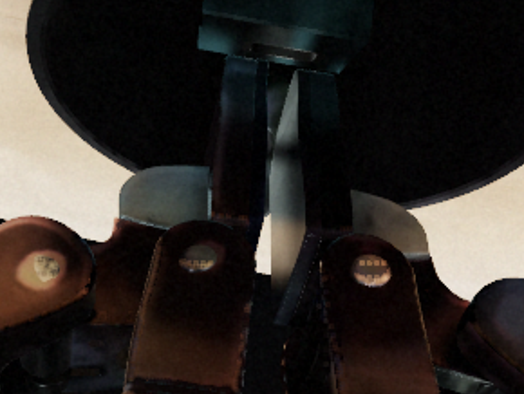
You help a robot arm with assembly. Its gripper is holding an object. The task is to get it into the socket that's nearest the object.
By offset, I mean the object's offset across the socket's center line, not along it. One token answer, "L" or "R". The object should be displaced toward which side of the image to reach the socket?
R
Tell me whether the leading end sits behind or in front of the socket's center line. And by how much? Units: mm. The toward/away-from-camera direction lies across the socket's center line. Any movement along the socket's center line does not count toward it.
Behind, 8.7 mm
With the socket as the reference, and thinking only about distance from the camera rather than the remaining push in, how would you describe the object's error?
Further from the camera than the target
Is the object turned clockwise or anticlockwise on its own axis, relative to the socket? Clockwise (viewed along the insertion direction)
Clockwise
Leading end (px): [268, 71]
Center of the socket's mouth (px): [283, 52]
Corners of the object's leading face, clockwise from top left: [248, 68], [253, 65], [289, 73], [283, 76]
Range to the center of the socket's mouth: 12.9 cm
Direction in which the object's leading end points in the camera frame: [0.13, -0.94, 0.32]
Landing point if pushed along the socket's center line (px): [270, 63]
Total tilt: 1°
